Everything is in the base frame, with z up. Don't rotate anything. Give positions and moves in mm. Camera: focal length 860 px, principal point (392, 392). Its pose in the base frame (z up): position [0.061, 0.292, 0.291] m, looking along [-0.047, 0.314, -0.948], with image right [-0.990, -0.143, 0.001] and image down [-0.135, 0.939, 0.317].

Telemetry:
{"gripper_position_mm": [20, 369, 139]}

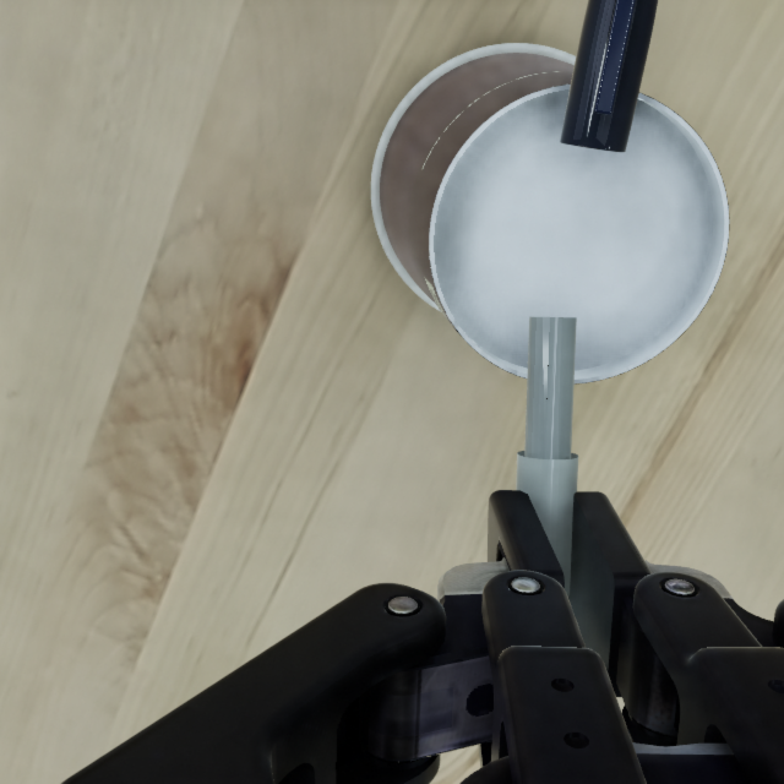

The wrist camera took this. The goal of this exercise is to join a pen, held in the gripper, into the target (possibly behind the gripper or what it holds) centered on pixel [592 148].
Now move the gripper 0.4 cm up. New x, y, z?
[20, 369, 143]
